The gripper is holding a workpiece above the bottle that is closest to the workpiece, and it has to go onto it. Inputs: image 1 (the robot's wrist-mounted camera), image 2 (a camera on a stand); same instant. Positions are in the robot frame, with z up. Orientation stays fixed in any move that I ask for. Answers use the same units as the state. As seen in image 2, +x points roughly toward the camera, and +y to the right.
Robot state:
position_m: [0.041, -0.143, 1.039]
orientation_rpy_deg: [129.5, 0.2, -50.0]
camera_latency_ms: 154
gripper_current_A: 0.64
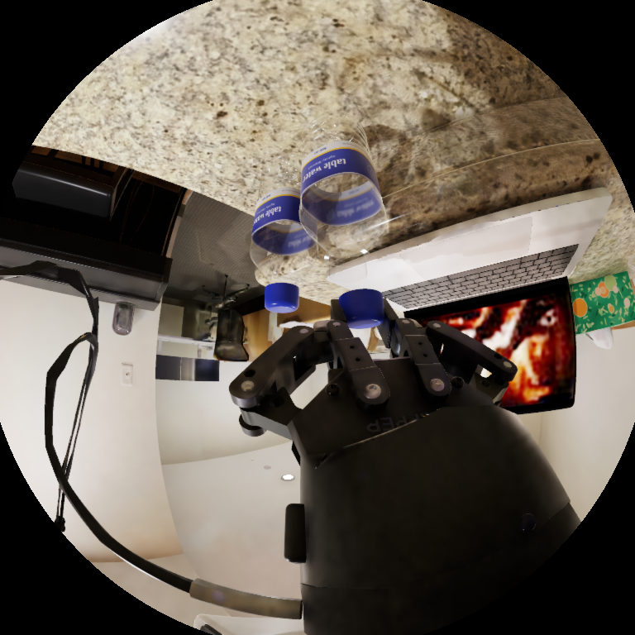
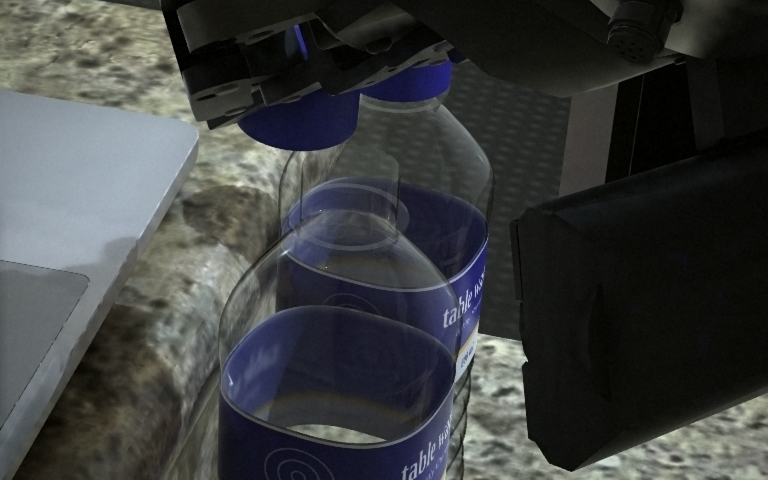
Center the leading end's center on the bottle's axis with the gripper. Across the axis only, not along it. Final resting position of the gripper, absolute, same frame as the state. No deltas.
[0.044, -0.128, 1.039]
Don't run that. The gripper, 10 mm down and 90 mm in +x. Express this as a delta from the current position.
[0.090, 0.000, -0.010]
